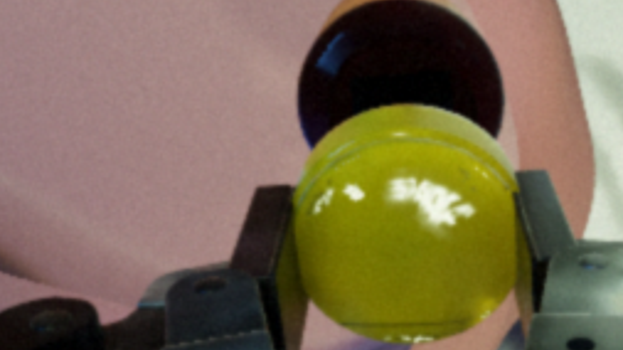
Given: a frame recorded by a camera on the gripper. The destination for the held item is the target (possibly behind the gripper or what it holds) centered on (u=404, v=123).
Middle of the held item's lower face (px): [409, 208]
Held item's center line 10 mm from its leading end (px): [409, 237]
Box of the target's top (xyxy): [328, 48, 478, 195]
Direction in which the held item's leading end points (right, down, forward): [-0.08, -0.49, 0.87]
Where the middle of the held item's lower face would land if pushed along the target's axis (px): [404, 161]
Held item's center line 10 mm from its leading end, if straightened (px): [410, 224]
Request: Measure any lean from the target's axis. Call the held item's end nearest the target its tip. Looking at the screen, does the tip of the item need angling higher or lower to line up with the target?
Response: Lower
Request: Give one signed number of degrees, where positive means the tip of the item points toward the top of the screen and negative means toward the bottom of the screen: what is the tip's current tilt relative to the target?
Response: 13.2
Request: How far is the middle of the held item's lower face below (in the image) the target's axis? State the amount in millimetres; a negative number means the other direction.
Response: 8.3
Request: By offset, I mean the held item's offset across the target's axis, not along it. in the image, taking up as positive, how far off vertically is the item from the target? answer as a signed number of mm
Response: -8.3 mm
